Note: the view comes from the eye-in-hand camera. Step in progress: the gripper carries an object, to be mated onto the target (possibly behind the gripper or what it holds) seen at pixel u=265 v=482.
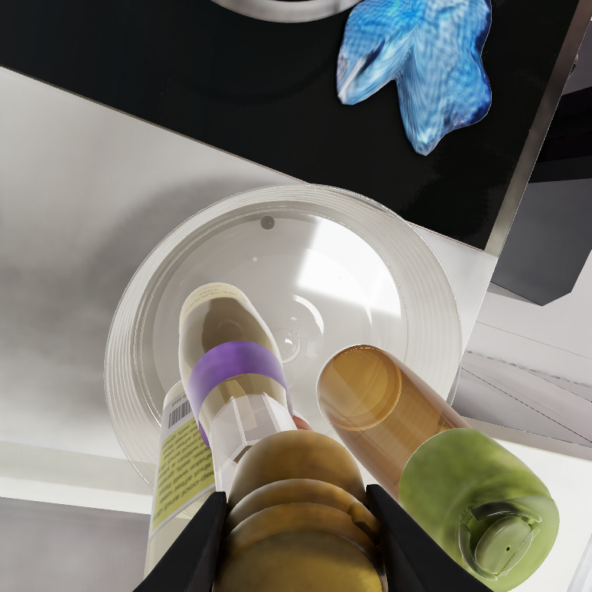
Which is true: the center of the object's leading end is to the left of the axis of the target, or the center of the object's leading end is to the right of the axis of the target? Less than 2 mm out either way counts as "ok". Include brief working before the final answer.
Leading end at (297, 486), target at (265, 482)
Gap along the axis ≈ 7.4 mm
Pushed straight on, it lands at (290, 470)
Its miss has a component of 27.6 px to the right
Scale that way ≈ 3.68 px/mm
Offset = 27.6 / 3.68 = 7.5 mm
=> Right
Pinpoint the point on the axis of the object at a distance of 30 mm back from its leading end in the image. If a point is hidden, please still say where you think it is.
(299, 587)
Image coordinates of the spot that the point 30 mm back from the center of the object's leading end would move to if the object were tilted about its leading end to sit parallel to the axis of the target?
(334, 580)
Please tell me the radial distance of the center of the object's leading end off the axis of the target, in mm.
7.5 mm
